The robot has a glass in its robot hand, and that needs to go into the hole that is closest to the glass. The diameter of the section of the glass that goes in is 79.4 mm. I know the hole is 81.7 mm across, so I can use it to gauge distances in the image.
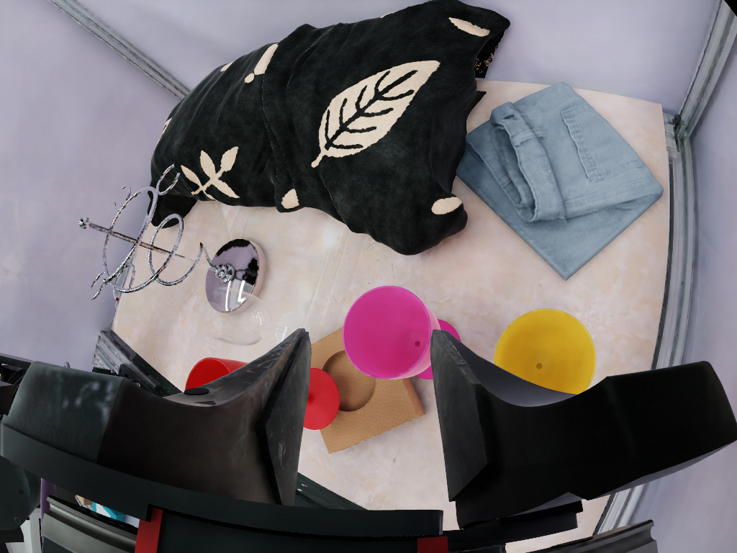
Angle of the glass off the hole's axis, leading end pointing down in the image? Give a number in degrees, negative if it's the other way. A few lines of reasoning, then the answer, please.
Leading end at (312, 398)
10 mm back along its center line: (308, 399)
If it were straight, that would be at (308, 398)
The difference has a component of 0.2 px down in the image
At about 0.79 px/mm, that's 0.2 / 0.79 = 0.3 mm
Its tail end leans asin(0.3 / 10) = 2° that way, so its leading end points up in the image
Answer: -2
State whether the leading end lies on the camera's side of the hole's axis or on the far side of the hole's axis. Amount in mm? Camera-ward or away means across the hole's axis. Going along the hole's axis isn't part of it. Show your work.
Leading end at (312, 398), hole at (346, 380)
Gap along the axis ≈ 32.5 mm
Pushed straight in, it lands at (326, 398)
Its miss has a component of 20.9 px away from the camera
Scale that way ≈ 0.66 px/mm
Offset = 20.9 / 0.66 = 31.7 mm
Answer: Far side, 31.7 mm
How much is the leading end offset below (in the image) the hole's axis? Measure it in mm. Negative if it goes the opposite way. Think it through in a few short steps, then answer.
Leading end at (312, 398), hole at (346, 380)
Gap along the axis ≈ 32.5 mm
Pushed straight in, it lands at (326, 398)
Its miss has a component of 17.9 px down in the image
Scale that way ≈ 0.75 px/mm
Offset = 17.9 / 0.75 = 23.9 mm
Answer: 23.9
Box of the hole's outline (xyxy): [320, 349, 375, 411]
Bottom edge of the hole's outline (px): (347, 411)
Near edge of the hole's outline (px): (375, 380)
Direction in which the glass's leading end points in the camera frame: [0.44, 0.25, 0.86]
